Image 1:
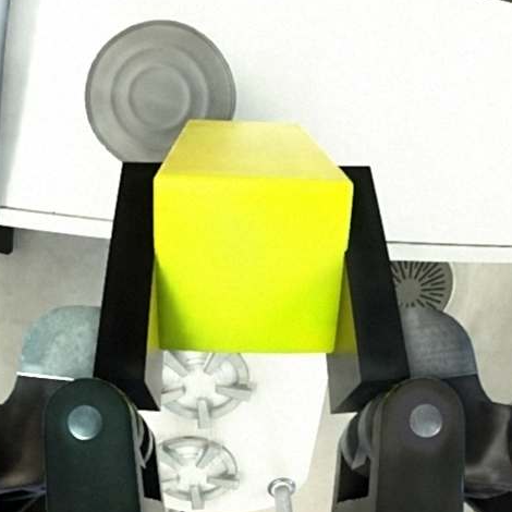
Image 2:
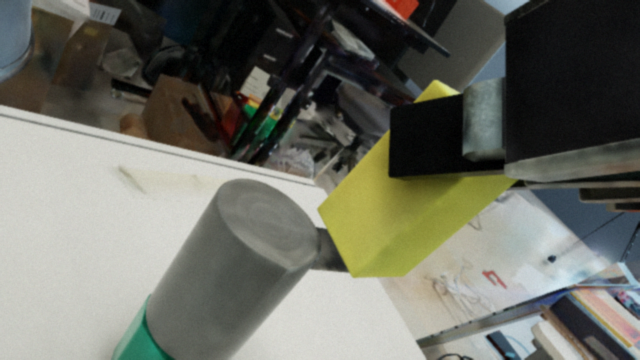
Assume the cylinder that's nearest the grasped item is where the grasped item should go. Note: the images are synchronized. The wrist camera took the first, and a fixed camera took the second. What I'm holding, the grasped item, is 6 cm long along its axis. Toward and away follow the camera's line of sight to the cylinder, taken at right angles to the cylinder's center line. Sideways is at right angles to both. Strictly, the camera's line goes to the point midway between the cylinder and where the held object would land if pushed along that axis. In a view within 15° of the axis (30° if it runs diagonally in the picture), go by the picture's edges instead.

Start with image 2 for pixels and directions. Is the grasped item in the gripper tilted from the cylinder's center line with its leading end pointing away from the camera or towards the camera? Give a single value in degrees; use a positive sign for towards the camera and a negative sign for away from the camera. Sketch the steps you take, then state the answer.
Leading end at (360, 243)
30 mm back along its center line: (416, 189)
If it were straight, that would be at (413, 183)
The difference has a component of 1.4 px towards the camera
At about 0.96 px/mm, that's 1.4 / 0.96 = 1.5 mm
Its rear end leans asin(1.5 / 30) = 3° that way, so its leading end points away from the camera
Answer: -3
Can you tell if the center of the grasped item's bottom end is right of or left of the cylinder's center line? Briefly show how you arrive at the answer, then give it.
Leading end at (360, 243), cylinder at (271, 221)
Gap along the axis ≈ 11.4 mm
Pushed straight on, it lands at (341, 263)
Its miss has a component of 81.6 px right
Scale that way ≈ 2.75 px/mm
Offset = 81.6 / 2.75 = 29.7 mm
Answer: Right
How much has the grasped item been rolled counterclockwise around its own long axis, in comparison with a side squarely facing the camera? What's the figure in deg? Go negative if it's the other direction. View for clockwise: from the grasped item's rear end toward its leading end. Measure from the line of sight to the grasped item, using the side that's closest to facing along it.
-28
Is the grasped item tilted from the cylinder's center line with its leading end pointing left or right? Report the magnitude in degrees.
Left, 4°
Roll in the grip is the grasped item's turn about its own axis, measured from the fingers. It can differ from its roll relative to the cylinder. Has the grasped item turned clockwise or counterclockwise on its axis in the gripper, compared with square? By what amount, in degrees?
Clockwise, 1°
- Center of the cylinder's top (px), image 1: (157, 99)
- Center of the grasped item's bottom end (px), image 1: (242, 176)
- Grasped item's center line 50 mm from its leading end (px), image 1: (248, 248)
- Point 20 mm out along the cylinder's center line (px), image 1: (145, 100)
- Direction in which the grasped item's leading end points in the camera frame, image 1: [0.00, -0.18, 0.98]
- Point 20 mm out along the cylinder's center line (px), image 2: (301, 181)
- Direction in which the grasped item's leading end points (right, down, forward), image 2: [-0.58, 0.67, 0.46]
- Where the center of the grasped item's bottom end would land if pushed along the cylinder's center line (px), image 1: (241, 170)
